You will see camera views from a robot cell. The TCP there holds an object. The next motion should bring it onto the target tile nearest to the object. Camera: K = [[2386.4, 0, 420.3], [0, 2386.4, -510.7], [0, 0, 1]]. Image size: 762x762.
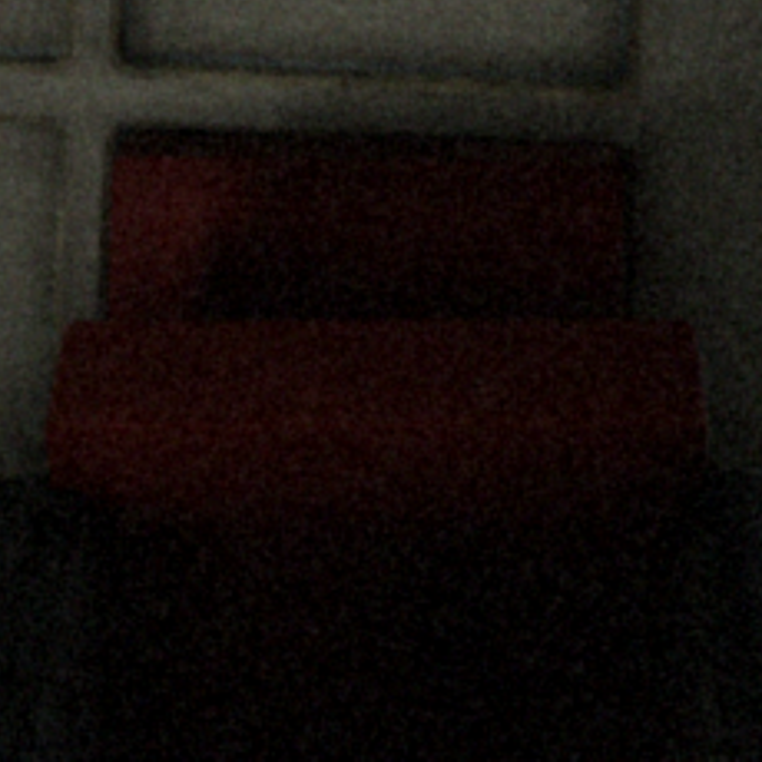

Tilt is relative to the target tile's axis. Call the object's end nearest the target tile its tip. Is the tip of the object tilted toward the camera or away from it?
toward
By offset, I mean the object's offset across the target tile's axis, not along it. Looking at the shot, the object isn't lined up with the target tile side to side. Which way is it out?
Right
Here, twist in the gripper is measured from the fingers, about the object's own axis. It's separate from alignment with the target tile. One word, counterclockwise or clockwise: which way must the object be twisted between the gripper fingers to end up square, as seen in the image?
clockwise
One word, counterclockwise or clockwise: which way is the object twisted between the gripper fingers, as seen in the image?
counterclockwise
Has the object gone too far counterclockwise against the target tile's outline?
Yes
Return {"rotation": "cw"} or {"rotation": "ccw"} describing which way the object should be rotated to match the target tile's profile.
{"rotation": "cw"}
